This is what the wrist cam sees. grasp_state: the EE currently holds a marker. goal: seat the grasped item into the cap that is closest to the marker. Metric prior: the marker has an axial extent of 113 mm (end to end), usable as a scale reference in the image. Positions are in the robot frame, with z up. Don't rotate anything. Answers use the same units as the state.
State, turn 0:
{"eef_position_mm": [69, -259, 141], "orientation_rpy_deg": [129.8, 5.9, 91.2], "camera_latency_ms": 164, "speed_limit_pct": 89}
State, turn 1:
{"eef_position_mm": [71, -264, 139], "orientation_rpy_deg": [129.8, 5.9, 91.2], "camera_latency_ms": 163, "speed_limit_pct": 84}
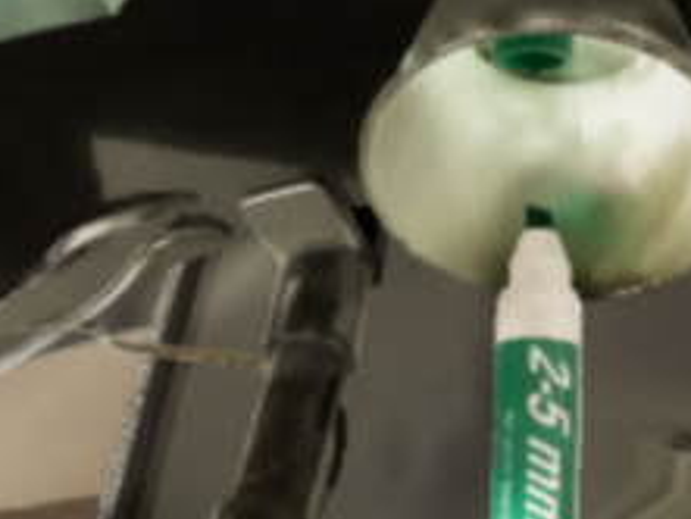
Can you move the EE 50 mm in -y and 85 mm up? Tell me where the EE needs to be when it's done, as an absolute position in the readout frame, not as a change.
[71, -314, 224]
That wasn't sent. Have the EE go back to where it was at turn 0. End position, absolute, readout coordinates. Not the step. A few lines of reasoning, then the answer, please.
Now at [71, -264, 139]
Move by [-2, 5, 2]
x: 71 - 2 = 69
y: -264 + 5 = -259
z: 139 + 2 = 141
So: [69, -259, 141]
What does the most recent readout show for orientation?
[129.8, 5.9, 91.2]
